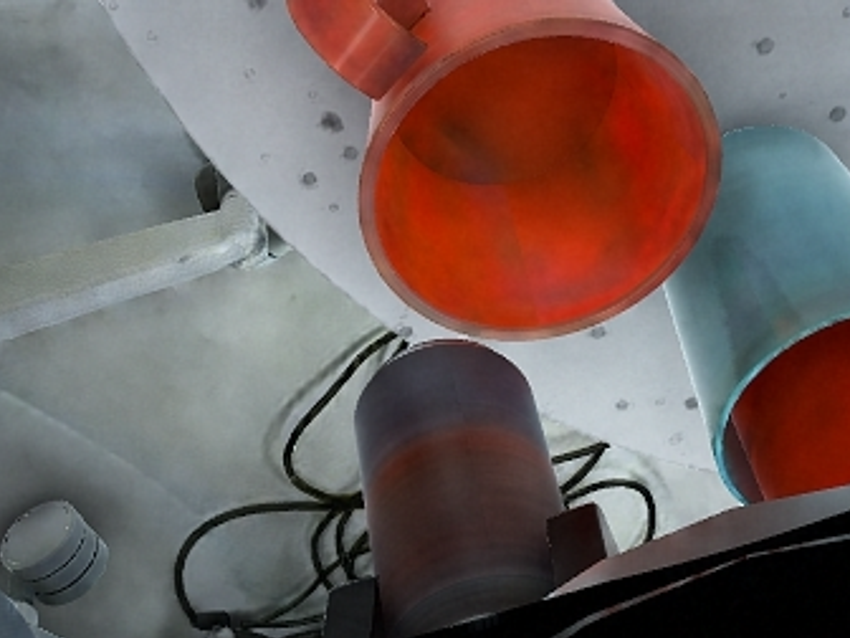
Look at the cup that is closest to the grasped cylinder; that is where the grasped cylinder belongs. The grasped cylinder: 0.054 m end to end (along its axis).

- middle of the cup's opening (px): [541, 195]
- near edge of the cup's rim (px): [505, 45]
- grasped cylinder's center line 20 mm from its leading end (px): [459, 490]
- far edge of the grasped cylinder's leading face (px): [459, 457]
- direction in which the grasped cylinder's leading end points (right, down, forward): [-0.09, -0.68, 0.73]
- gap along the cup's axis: 28.5 mm
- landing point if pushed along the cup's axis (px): [417, 292]
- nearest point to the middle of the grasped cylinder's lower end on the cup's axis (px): [578, 299]

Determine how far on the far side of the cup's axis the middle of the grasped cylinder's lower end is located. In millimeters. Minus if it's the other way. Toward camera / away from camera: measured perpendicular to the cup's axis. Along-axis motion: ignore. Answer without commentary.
+11.2
